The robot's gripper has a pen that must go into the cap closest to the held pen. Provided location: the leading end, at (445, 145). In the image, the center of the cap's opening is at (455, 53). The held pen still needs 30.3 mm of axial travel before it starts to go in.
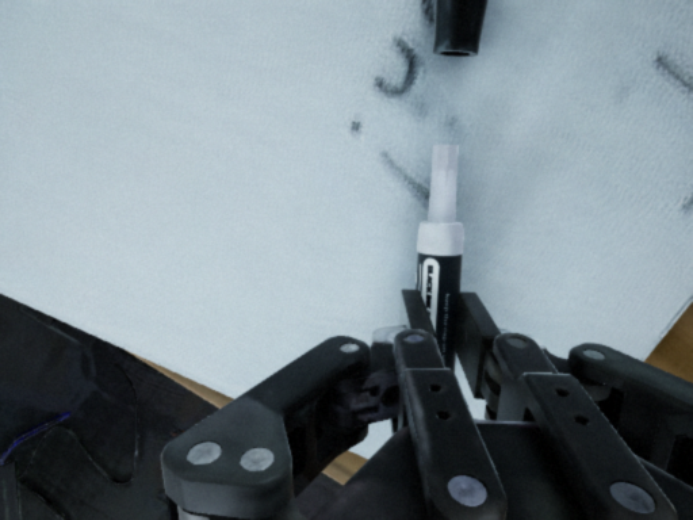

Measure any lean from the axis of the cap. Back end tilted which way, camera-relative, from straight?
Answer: Toward the camera.
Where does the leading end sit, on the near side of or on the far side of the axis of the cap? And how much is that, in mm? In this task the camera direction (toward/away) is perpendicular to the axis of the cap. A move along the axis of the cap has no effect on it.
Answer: Hard to tell from this view: somewhere between 11.0 mm to the near side and 2.0 mm to the far side. A closer look or another angle would help.
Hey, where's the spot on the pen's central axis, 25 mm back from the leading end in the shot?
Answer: (441, 215)
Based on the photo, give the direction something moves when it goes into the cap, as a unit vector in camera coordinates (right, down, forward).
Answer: [0.07, -0.95, -0.30]
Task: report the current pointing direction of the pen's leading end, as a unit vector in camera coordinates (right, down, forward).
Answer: [0.02, -0.98, -0.18]
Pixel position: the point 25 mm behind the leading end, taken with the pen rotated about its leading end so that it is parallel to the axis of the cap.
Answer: (436, 214)
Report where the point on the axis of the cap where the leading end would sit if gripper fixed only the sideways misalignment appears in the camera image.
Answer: (443, 144)
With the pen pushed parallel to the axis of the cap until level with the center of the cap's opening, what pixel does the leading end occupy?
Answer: (458, 52)
